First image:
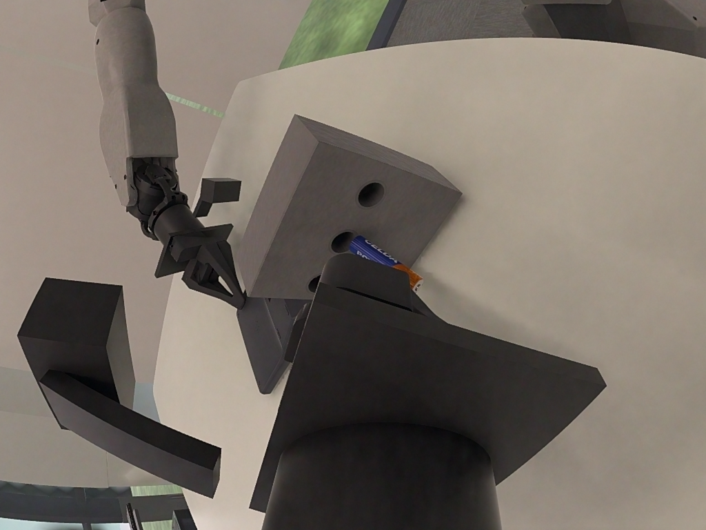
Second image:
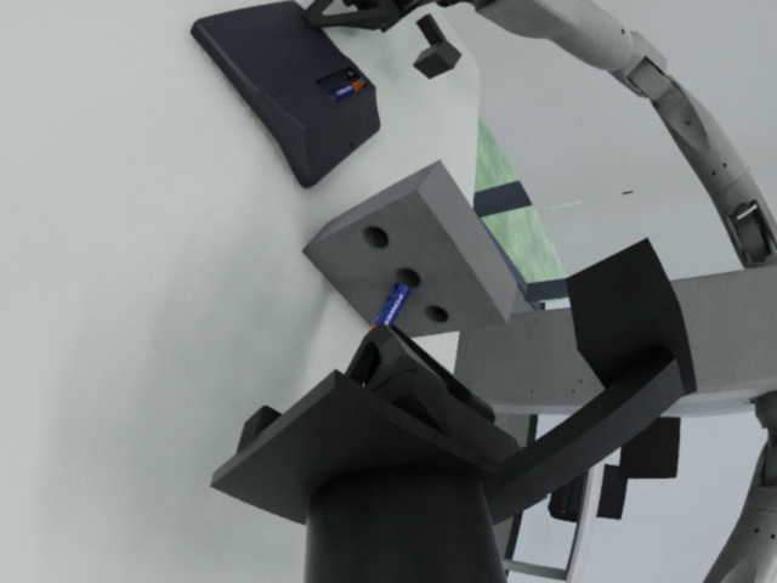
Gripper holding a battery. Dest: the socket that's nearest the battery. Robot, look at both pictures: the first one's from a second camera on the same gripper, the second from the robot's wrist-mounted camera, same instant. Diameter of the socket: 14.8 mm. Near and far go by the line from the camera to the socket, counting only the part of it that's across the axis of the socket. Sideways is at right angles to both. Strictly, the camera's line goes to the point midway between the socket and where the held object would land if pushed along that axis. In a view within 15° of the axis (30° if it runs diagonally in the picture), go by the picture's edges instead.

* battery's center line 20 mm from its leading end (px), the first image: [382, 262]
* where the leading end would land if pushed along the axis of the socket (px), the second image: [405, 283]
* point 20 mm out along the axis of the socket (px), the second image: [394, 302]
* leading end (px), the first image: [355, 243]
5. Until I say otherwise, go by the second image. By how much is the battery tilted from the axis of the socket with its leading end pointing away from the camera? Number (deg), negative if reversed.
-19
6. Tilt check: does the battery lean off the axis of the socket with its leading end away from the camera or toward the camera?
toward
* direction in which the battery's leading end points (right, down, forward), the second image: [0.47, -0.83, 0.31]
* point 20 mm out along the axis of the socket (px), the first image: [359, 267]
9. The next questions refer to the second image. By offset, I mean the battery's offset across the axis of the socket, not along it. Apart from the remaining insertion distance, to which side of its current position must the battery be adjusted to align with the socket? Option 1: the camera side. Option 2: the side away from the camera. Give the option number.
1
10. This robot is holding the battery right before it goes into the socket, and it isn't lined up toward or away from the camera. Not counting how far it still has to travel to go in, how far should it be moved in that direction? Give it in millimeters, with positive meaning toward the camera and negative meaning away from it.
+5.5 mm
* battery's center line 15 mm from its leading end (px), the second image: [391, 308]
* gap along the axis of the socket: 3.1 mm
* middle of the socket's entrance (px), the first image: [343, 242]
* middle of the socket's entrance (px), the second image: [408, 278]
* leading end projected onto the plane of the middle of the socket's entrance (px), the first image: [353, 239]
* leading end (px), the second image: [403, 286]
